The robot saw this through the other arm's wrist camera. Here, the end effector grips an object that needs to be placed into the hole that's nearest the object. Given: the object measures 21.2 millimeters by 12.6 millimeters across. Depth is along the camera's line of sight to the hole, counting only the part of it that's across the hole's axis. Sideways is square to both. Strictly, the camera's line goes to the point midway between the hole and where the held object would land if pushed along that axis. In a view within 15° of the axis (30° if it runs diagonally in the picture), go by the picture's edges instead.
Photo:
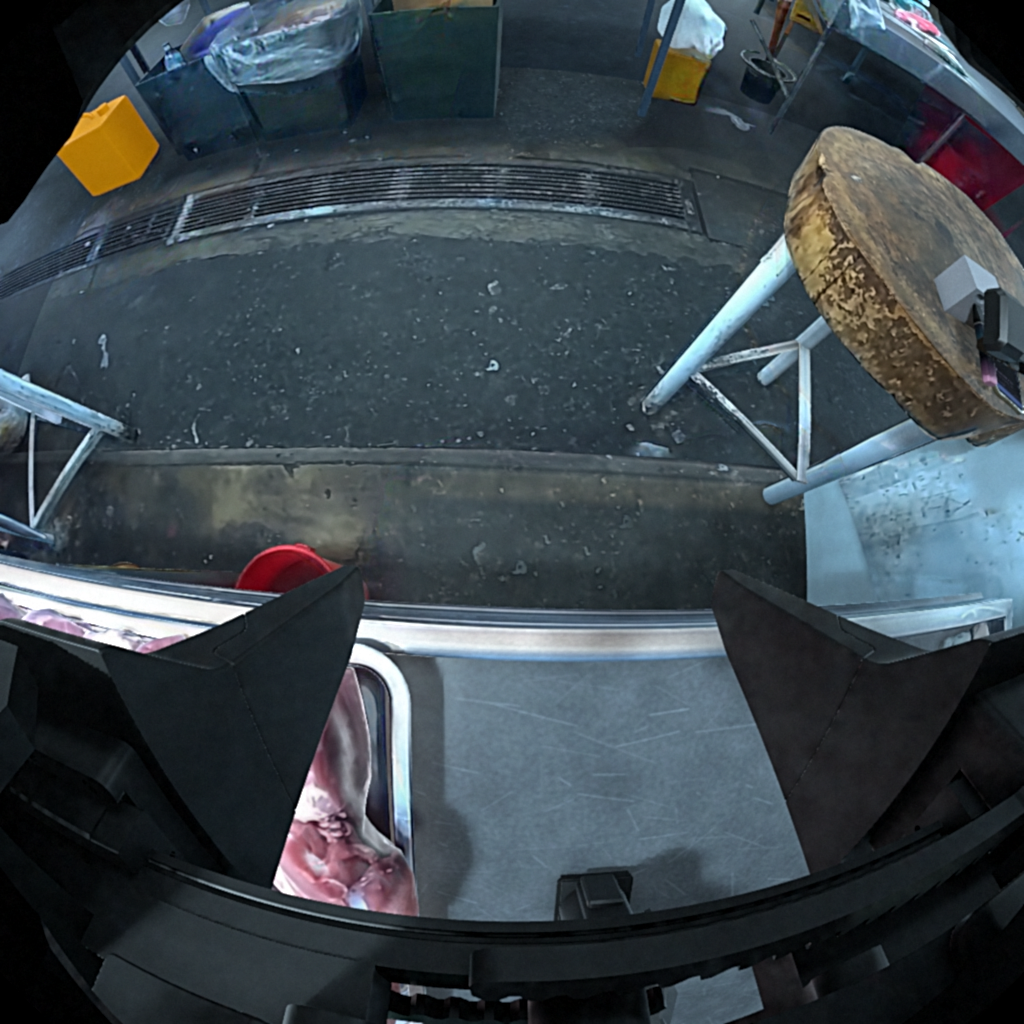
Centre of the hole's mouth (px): [980, 299]
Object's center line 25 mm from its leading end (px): [980, 324]
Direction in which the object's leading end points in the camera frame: [0.12, -0.99, 0.04]
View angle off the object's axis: 62 degrees
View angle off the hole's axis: 57 degrees
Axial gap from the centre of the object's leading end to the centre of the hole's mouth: 0.8 mm
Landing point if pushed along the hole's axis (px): [976, 304]
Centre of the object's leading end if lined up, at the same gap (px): [980, 299]

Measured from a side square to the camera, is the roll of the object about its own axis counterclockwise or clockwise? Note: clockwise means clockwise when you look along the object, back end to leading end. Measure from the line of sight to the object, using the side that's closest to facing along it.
Counterclockwise

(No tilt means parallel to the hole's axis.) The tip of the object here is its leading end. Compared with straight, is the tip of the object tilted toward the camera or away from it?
The tip is tilted 4° toward the camera.

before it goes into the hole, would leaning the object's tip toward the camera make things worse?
yes

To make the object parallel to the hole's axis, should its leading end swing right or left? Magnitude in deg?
6 degrees left

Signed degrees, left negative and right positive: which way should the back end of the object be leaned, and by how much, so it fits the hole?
+6°

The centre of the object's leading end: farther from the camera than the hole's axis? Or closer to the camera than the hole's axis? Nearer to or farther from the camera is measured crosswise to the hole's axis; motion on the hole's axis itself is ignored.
Farther

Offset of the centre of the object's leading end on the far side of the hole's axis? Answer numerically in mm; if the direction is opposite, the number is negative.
9.6
